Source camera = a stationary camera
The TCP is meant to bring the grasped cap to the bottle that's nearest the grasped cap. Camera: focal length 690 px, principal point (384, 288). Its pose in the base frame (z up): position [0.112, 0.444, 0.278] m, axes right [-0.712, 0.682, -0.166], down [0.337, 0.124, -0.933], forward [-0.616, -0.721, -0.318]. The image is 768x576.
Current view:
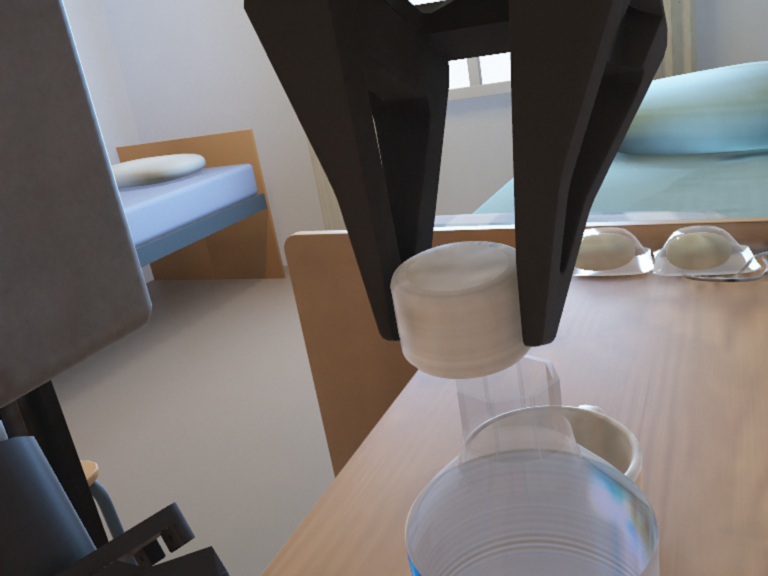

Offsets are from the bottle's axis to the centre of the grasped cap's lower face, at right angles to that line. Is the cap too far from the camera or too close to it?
Too close to the camera, by 2.4 mm.
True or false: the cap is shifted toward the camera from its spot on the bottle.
True
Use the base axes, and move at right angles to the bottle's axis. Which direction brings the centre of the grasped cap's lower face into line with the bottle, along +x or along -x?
-x
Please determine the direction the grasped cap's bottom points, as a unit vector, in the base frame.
[-0.10, -0.07, -0.99]
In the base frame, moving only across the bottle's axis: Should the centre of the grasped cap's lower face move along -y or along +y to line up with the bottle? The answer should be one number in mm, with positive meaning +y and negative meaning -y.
3.5
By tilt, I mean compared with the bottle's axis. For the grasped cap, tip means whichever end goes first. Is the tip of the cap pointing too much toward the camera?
No
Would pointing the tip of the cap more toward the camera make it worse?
No
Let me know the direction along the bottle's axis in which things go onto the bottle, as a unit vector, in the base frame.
[0.00, 0.00, -1.00]
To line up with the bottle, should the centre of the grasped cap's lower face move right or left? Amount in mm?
6.9 mm right
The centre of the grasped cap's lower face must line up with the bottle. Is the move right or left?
Right
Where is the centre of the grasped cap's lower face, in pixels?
(469, 345)
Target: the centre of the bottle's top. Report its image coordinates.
(505, 376)
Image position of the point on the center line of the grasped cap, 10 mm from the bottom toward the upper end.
(463, 305)
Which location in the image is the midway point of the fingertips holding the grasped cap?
(466, 343)
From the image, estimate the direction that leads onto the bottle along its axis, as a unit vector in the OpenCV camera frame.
[0.17, 0.93, 0.32]
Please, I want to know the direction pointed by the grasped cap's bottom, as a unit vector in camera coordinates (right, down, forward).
[0.19, 0.88, 0.43]
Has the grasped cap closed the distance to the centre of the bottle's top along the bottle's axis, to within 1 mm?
No
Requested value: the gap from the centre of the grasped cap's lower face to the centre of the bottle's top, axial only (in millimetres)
9.6
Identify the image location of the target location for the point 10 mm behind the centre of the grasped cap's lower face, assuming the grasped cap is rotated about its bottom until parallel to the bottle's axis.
(463, 303)
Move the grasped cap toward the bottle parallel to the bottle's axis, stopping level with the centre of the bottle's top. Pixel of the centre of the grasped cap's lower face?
(475, 384)
